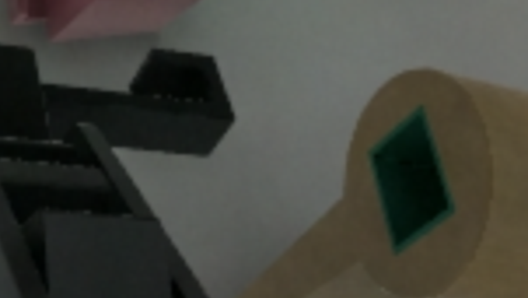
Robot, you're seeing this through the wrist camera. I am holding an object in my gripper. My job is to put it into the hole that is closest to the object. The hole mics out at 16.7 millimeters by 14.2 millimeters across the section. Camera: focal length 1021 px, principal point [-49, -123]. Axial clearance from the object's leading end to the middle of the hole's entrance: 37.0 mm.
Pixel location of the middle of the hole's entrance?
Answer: [408, 179]
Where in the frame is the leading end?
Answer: [211, 105]
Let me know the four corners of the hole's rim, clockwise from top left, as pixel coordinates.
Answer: [372, 155], [420, 113], [449, 207], [396, 246]
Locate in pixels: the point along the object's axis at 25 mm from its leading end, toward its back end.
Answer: [63, 88]
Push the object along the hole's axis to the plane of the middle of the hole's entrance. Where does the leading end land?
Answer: [420, 153]
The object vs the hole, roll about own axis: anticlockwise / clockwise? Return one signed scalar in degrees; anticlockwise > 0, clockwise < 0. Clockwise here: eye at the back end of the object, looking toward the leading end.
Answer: +6
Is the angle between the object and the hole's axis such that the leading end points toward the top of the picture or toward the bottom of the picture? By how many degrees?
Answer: up, 6°
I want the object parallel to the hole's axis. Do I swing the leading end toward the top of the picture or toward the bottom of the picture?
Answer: down
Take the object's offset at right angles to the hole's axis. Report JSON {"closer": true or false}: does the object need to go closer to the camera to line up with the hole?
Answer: {"closer": false}
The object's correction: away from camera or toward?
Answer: Away from the camera.
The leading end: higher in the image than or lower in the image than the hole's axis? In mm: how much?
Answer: higher, 4.6 mm
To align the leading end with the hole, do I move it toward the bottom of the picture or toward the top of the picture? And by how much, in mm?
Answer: down, 4.6 mm
